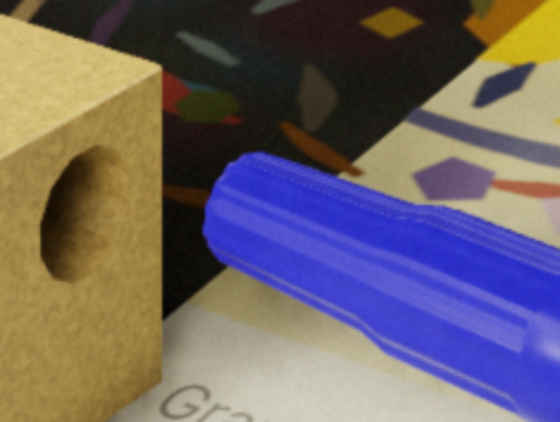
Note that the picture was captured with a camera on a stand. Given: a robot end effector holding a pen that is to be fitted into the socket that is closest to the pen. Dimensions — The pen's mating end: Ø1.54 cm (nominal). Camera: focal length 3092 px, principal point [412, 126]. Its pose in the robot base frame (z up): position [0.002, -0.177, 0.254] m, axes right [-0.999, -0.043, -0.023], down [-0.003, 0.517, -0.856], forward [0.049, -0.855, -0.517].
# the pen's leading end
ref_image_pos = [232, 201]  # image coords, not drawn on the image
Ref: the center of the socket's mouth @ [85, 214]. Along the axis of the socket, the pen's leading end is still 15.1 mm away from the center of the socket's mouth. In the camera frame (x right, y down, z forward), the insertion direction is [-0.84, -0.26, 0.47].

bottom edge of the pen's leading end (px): [210, 255]
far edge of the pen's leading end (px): [257, 210]
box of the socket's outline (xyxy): [40, 144, 128, 283]
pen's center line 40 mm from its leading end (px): [529, 327]
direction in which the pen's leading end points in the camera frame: [-0.84, -0.34, 0.42]
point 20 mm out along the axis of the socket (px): [224, 263]
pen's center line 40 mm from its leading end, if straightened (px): [529, 302]

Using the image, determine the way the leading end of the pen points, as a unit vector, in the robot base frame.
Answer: [0.86, -0.50, 0.09]

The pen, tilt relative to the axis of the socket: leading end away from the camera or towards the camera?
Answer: towards

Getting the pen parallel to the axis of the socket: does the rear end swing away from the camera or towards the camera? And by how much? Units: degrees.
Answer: towards, 3.7°

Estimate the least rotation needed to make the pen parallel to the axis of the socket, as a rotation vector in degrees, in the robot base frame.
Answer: [3, 4, -1]

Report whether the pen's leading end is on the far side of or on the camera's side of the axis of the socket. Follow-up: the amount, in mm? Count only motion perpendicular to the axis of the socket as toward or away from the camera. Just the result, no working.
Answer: far side, 5 mm

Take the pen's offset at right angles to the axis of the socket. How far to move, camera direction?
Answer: 5 mm toward the camera.

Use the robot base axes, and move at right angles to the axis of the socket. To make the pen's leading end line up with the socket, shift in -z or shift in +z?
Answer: -z

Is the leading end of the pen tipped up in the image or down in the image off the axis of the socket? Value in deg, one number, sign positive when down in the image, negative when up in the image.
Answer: -3.7
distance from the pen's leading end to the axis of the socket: 9 mm
